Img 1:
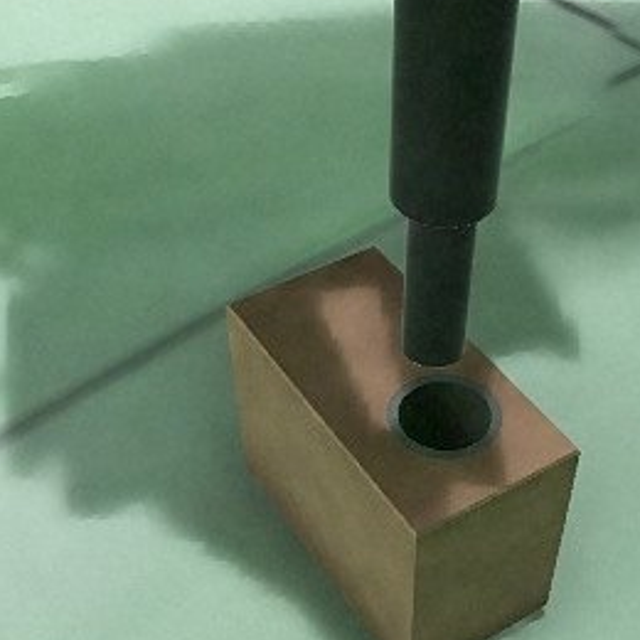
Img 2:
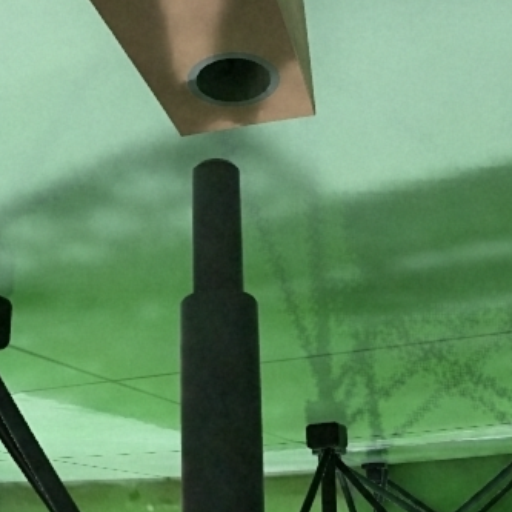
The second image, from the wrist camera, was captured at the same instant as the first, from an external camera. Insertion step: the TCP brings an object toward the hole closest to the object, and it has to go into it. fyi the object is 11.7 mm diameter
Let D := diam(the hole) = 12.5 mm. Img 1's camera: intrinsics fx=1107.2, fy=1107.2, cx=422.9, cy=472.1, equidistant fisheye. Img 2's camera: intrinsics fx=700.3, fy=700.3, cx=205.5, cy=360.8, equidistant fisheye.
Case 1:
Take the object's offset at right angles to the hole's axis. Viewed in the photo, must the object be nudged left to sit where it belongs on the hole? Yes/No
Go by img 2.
No
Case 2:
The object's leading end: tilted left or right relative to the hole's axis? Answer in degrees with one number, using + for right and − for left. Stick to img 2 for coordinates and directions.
0
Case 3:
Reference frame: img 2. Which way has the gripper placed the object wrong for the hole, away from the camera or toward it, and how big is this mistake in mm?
Away from the camera, 2.9 mm.
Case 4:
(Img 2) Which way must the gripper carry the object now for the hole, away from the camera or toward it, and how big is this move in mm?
Toward the camera, 2.9 mm.
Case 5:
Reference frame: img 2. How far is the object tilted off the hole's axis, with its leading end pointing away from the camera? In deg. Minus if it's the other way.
0
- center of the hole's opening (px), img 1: (444, 415)
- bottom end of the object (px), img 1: (433, 349)
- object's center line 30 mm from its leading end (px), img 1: (447, 140)
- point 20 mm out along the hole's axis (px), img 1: (452, 302)
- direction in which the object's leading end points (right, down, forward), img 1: [-0.04, 0.64, 0.77]
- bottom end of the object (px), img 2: (215, 168)
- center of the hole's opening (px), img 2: (233, 80)
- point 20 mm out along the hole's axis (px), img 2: (236, 183)
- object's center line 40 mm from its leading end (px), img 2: (221, 415)
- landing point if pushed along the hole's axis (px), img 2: (214, 91)
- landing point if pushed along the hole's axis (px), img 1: (428, 436)
